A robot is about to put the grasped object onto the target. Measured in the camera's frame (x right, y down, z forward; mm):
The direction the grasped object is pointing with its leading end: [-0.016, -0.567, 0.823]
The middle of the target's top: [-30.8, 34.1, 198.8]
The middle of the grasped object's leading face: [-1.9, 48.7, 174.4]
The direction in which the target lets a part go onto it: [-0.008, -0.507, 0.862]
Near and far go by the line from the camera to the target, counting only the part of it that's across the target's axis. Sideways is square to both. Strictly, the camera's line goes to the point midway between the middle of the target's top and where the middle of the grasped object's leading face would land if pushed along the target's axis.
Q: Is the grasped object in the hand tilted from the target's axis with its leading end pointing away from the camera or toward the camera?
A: Toward
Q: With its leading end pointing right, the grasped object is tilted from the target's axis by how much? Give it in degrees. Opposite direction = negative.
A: -1
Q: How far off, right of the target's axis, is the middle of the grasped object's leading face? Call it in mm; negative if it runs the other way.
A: 28
